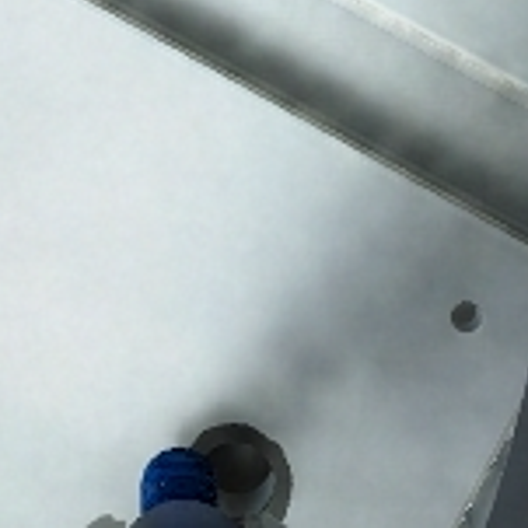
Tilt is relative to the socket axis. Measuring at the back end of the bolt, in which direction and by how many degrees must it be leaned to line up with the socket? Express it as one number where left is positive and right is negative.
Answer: +4°
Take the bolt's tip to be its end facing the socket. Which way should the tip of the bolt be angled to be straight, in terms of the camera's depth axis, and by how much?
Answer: Away from the camera, 4°
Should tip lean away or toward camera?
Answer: away
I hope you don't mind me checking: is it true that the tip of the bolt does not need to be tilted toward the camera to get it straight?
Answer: Yes
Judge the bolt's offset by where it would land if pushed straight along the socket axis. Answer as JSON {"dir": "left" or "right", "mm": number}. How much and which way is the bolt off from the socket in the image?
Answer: {"dir": "left", "mm": 6.2}
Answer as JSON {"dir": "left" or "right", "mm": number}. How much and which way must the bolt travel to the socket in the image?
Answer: {"dir": "right", "mm": 6.2}
